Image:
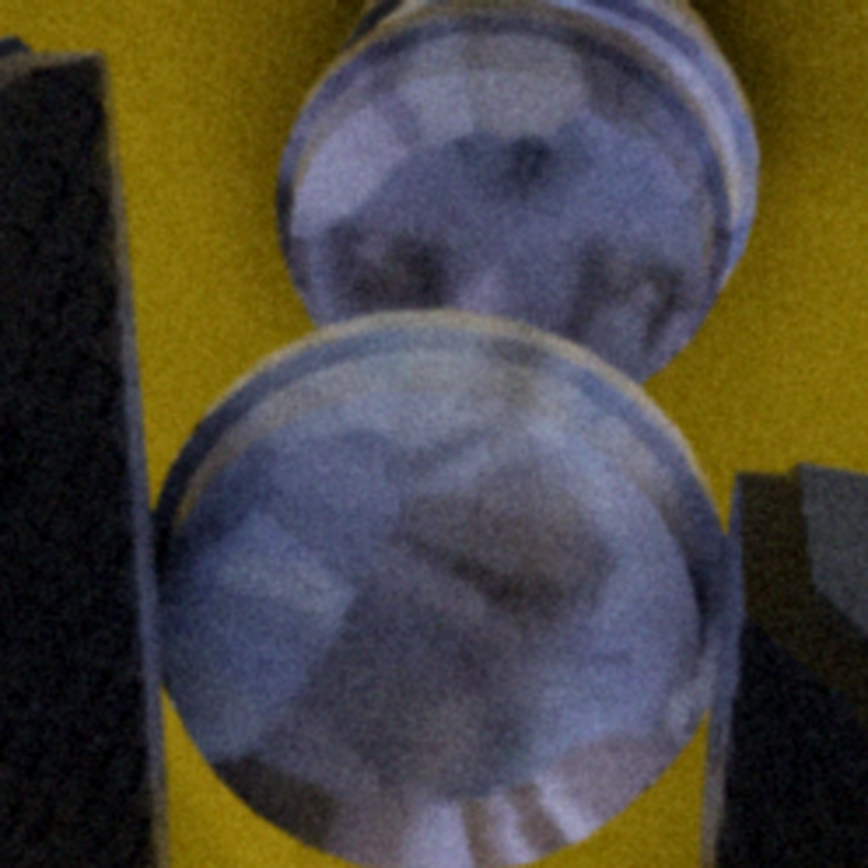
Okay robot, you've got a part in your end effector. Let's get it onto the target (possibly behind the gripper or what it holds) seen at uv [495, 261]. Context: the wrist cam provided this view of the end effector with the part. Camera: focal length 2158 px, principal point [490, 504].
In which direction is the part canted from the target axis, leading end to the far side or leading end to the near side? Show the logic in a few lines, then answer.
If it were straight, the part would be seen about 39° from end-on
It's seen about 26° from end-on
Its tail end leans 39 - 26 = 13° to the near side, so its leading end points to the far side
Answer: far side

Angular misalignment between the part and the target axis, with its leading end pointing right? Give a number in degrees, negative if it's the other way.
0
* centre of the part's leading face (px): [439, 579]
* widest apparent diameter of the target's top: 419 px
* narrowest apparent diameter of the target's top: 362 px
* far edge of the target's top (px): [462, 430]
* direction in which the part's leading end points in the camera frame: [0.06, -0.40, 0.92]
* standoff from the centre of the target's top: 28.1 mm
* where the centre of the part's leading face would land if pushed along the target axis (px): [500, 262]
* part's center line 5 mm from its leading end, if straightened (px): [425, 652]
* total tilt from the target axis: 14°
